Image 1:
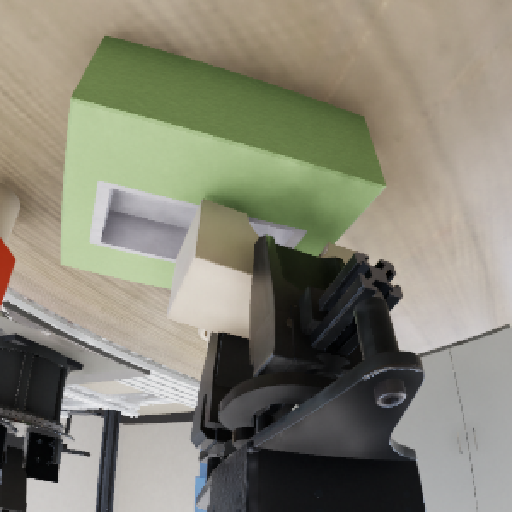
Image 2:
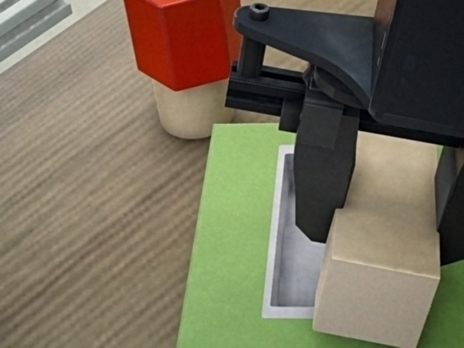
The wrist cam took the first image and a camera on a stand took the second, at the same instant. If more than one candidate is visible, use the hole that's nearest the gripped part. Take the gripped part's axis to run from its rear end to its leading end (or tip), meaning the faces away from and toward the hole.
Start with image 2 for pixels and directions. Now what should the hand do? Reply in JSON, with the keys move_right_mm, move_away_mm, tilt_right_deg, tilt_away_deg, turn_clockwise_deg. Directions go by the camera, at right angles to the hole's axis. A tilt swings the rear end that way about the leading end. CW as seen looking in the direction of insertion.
{"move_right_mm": -10.4, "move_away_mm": 27.4, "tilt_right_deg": -14, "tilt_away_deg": -6, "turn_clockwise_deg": -2}
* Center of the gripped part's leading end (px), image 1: (271, 257)
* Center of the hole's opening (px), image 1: (193, 238)
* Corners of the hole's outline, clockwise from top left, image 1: (110, 187), (294, 231), (258, 276), (100, 242)
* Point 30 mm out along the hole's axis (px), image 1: (187, 309)
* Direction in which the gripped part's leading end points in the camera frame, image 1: [0.01, -0.53, 0.85]
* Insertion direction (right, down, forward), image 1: [-0.01, -0.73, 0.68]
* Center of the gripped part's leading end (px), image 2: (367, 266)
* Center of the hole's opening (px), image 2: (331, 225)
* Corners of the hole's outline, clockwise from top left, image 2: (285, 153), (386, 152), (385, 307), (269, 306)
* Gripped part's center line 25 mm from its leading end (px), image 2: (385, 203)
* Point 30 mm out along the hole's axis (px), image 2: (326, 158)
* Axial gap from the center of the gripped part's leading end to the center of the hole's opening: 9.8 mm
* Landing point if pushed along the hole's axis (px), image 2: (368, 288)
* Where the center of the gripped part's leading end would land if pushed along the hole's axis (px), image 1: (270, 235)
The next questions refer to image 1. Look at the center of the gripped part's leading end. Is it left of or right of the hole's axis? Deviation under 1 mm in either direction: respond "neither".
Right
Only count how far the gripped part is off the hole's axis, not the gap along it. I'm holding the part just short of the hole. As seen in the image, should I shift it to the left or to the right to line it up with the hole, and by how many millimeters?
To the left, 29.1 mm
